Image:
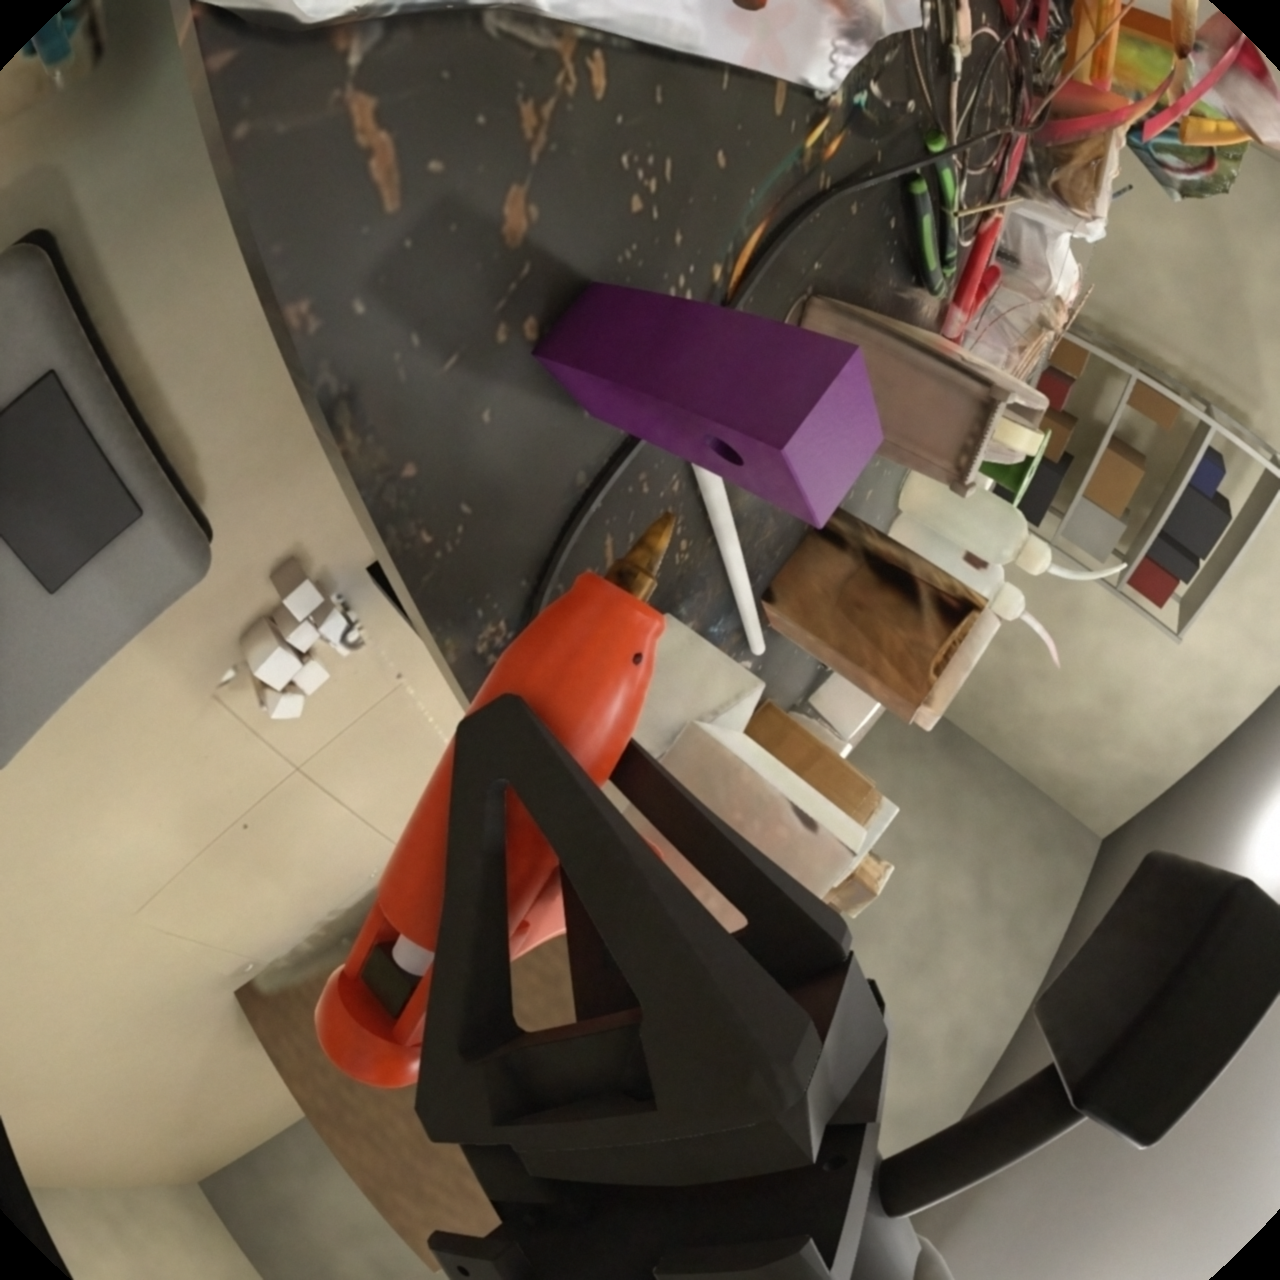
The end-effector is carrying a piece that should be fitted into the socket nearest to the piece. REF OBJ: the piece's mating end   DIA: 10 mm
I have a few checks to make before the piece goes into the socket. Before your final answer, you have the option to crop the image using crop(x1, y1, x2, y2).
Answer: crop(540, 360, 880, 700)
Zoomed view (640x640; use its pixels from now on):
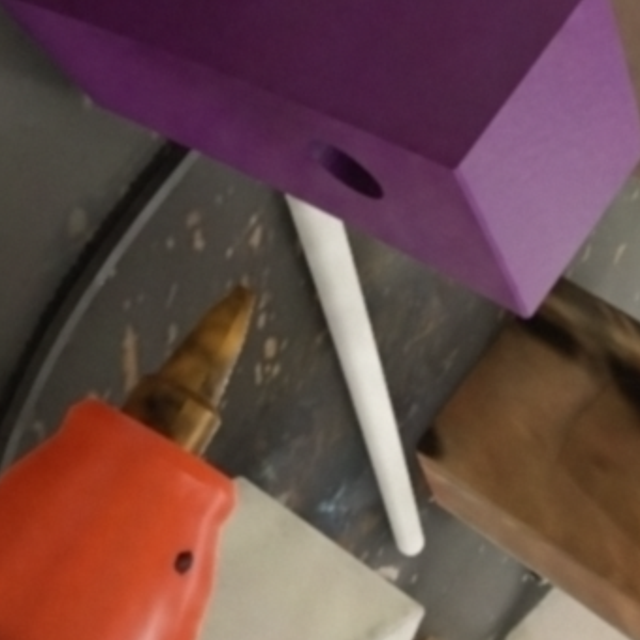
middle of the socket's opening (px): (344, 169)
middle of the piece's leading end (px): (246, 289)
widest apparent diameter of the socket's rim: 94 px
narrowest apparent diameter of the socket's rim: 26 px
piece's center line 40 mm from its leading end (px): (59, 604)
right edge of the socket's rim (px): (382, 198)
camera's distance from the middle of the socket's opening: 13.6 cm
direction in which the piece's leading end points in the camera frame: [0.51, -0.86, -0.01]
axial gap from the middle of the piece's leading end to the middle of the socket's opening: 20.6 mm
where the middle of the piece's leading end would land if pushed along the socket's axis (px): (353, 148)
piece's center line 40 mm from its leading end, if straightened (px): (30, 581)

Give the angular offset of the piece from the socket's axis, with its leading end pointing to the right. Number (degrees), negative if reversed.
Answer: -6

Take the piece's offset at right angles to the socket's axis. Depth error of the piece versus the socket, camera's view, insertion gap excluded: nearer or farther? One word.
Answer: nearer

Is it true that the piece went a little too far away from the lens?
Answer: No

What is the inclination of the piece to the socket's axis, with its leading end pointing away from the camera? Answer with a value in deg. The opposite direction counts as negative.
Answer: +3

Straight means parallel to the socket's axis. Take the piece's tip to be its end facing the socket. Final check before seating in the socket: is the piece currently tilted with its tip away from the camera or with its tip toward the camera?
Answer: It is tilted with its tip 3° away from the camera.
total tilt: 7°
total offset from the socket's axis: 9.2 mm
